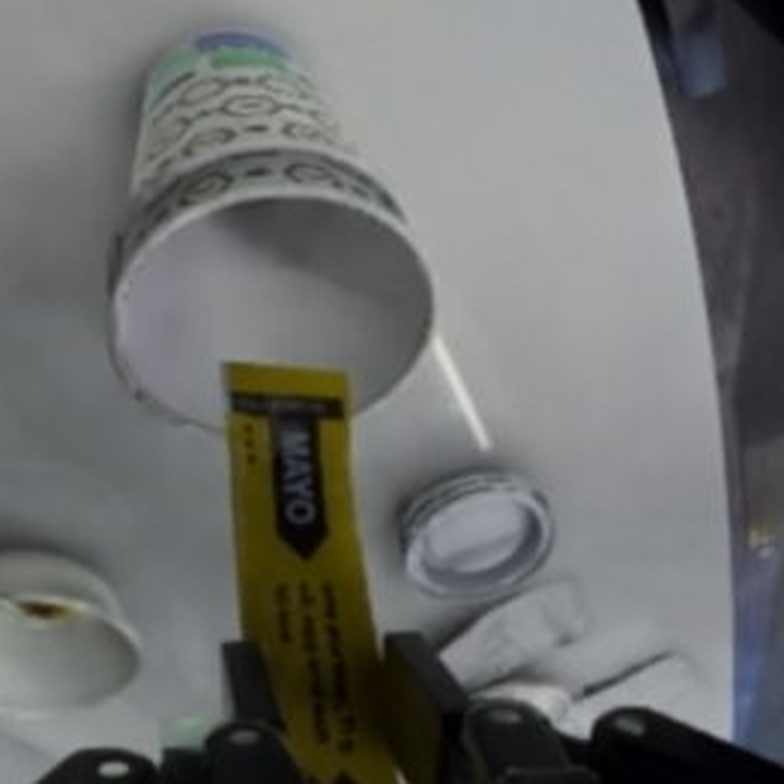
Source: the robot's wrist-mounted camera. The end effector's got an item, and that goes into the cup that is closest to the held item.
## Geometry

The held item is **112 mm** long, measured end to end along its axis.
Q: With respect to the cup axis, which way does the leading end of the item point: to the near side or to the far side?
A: Near side
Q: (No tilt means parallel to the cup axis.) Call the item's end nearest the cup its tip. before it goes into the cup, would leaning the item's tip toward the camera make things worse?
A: yes
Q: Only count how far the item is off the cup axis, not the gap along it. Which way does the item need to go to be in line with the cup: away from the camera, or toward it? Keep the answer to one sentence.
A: It needs to go away from the camera.
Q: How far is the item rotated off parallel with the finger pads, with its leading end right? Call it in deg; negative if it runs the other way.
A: 1
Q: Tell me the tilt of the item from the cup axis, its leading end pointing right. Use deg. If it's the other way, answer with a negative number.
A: 3
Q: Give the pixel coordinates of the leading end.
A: (283, 365)
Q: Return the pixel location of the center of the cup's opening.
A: (276, 329)
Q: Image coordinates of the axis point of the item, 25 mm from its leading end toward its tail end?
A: (295, 456)
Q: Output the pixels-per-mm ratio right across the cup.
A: 3.8
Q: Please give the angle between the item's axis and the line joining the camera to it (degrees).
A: 52
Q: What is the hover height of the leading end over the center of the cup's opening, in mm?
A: 31.7
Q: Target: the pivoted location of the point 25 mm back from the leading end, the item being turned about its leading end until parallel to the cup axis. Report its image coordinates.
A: (299, 445)
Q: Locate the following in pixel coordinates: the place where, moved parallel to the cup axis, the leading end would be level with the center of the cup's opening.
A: (266, 281)
